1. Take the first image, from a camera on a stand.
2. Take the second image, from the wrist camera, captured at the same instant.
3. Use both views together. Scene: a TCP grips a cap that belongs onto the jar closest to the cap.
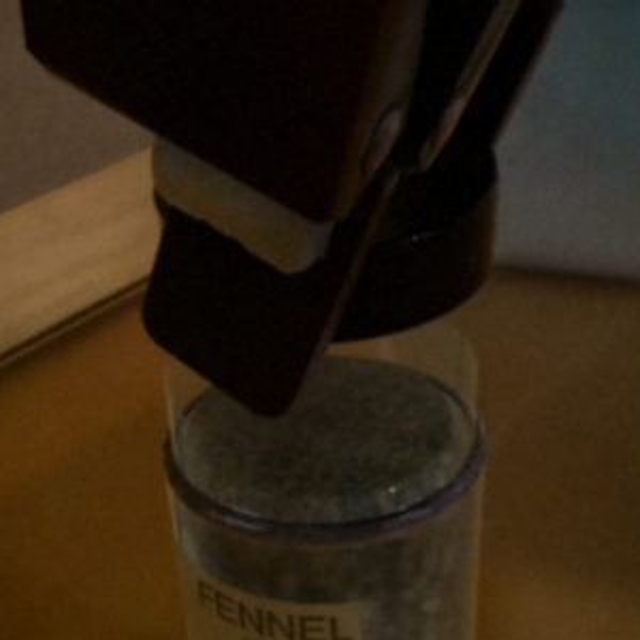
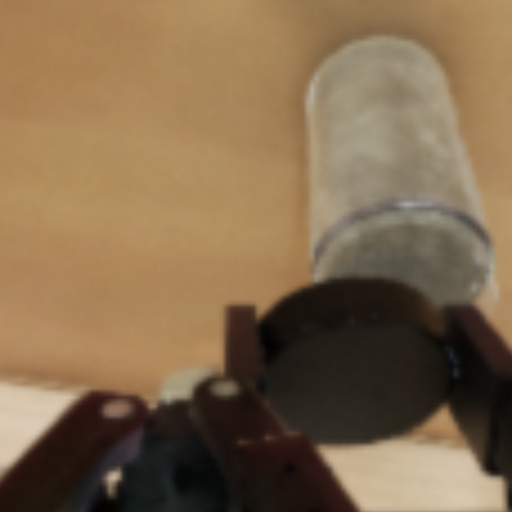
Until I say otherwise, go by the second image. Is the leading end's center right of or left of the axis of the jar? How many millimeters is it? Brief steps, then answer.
Leading end at (345,346), jar at (405,305)
Gap along the axis ≈ 8.8 mm
Pushed straight on, it lands at (343,317)
Its miss has a component of 62.6 px left
Scale that way ≈ 4.39 px/mm
Offset = 62.6 / 4.39 = 14.3 mm
So: 14.3 mm left
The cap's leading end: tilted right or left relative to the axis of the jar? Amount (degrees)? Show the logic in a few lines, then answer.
Leading end at (345,346)
10 mm back along its center line: (352,381)
If it were straight, that would be at (347,382)
The difference has a component of 4.7 px right
At about 4.66 px/mm, that's 4.7 / 4.66 = 1.0 mm
Its back end leans asin(1.0 / 10) = 6° that way, so its leading end points left
So: 6° left
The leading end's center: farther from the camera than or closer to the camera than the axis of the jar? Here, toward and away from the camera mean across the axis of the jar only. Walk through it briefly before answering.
The second image: leading end at (345,346), jar at (405,305)
The first image: leading end at (328,253), jar at (318,362)
Let g be the gap along the axis, d the offset away from the second image's camera, and s the offset to the right in the second image
s ≈ -14.3 mm
In the second image it looks 7.5 mm out along the axis: 0.75 g + 0.66 d + 0.04 s = 7.5
In the first image it looks 2.1 mm across the axis (right is positive): -0.96 d - 0.29 s = 2.1
Solving: g = 8.9 mm, d = 2.1 mm
So: farther
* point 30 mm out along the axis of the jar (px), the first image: (306,131)
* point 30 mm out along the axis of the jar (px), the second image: (421,416)
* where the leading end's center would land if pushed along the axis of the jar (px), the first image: (330,312)
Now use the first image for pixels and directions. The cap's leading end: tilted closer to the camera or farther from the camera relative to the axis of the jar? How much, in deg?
6° farther
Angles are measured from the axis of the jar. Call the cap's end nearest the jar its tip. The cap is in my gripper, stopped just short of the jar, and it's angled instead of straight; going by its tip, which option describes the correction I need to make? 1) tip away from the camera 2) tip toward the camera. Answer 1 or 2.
2
